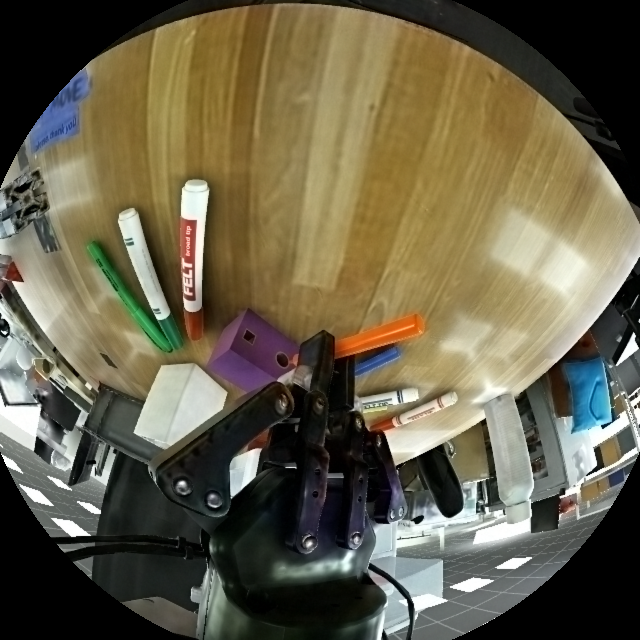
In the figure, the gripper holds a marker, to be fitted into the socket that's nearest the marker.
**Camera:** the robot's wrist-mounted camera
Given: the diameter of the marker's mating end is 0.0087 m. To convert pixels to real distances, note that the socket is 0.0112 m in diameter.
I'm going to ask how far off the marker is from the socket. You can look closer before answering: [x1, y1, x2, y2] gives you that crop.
[240, 320, 340, 420]
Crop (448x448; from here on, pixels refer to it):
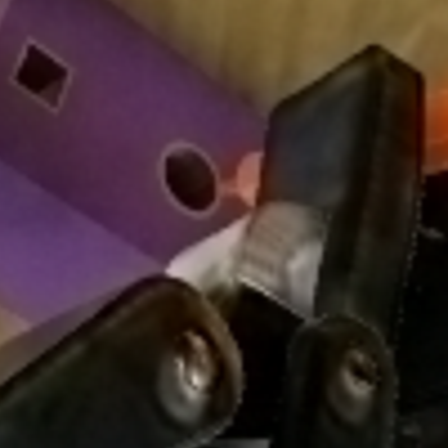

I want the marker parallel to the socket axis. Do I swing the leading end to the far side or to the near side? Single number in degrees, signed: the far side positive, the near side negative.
-13

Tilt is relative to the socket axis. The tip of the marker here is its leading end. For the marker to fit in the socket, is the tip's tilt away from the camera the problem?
Yes

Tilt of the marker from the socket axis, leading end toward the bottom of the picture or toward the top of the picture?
up

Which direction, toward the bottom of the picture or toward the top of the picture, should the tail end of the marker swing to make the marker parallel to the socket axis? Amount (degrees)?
6° up

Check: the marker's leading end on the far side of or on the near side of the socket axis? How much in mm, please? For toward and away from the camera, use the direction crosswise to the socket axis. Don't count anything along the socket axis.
3.2 mm to the near side

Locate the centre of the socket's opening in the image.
[190, 179]

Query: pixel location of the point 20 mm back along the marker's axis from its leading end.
[301, 168]

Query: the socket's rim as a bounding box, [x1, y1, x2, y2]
[164, 147, 216, 210]

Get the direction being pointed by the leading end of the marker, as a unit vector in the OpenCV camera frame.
[-0.65, 0.29, 0.70]

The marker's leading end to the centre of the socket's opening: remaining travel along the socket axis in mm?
8.4 mm

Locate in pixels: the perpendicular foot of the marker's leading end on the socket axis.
[224, 161]

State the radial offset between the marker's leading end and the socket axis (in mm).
5.1
